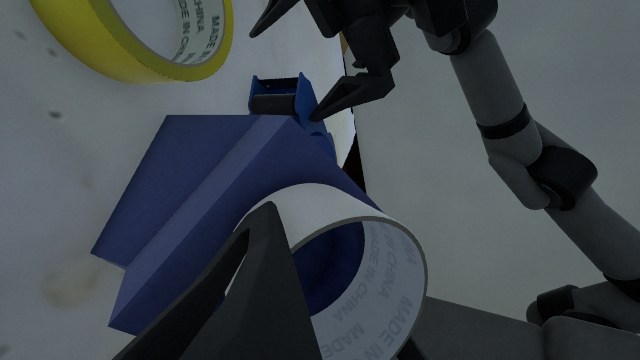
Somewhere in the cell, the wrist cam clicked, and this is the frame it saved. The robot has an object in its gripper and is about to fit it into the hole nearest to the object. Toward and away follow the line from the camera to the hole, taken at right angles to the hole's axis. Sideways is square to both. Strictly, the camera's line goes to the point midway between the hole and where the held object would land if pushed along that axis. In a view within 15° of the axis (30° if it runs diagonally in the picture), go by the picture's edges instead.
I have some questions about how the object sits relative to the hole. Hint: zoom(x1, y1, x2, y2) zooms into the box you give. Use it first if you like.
zoom(100, 60, 400, 360)
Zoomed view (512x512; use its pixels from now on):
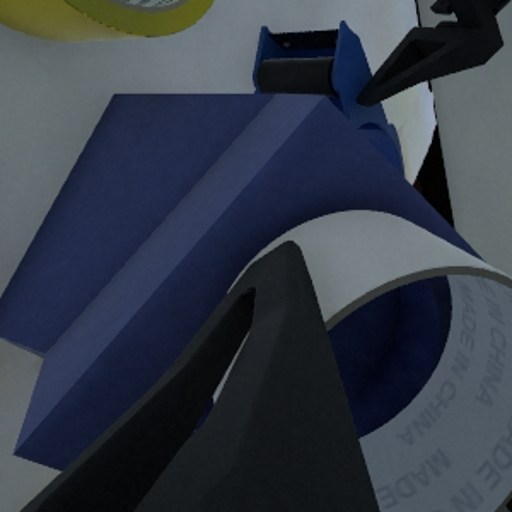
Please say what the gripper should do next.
Move the object 9 mm left and 6 mm away from the camera. Then slide it straight in.
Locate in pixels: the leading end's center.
(347, 338)
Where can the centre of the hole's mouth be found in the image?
(330, 365)
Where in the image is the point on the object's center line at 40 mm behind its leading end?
(412, 422)
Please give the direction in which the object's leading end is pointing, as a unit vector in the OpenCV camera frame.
[-0.42, -0.23, 0.87]
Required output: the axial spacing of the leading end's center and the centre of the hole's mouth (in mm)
3 mm
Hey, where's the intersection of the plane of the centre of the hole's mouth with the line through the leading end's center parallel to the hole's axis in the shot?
(342, 332)
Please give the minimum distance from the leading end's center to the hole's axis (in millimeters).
11 mm
